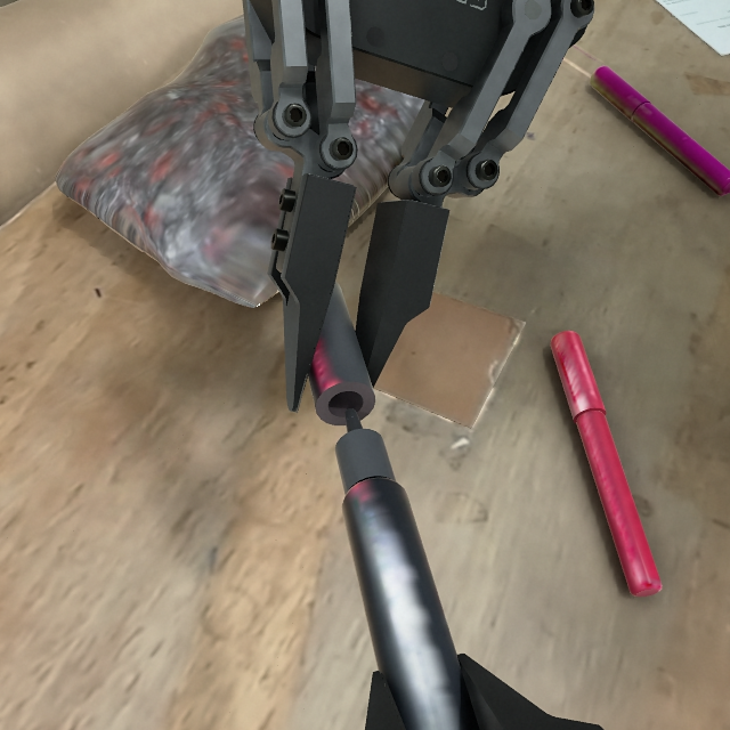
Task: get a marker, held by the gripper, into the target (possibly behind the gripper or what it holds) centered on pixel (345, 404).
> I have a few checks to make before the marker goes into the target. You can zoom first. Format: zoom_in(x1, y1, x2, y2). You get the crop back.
zoom_in(280, 370, 430, 520)
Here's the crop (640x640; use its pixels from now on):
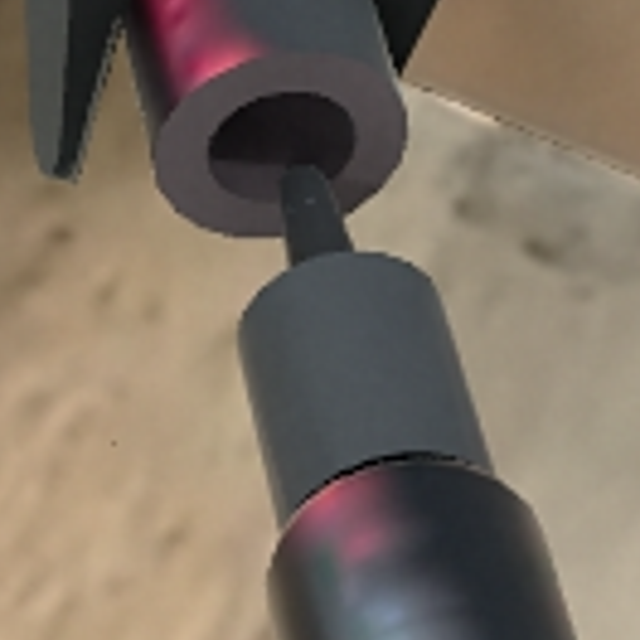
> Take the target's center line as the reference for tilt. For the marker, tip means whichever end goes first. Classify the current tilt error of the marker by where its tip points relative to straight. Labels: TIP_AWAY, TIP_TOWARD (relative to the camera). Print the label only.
TIP_AWAY
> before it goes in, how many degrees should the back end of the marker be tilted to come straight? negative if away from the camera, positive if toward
-3°
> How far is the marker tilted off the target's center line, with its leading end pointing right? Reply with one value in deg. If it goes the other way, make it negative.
0
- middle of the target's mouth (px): [282, 147]
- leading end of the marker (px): [300, 180]
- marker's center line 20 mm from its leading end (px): [366, 427]
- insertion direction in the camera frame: [-0.21, -0.65, 0.73]
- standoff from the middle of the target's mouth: 3.1 mm
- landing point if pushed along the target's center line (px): [290, 144]
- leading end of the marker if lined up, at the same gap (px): [291, 183]
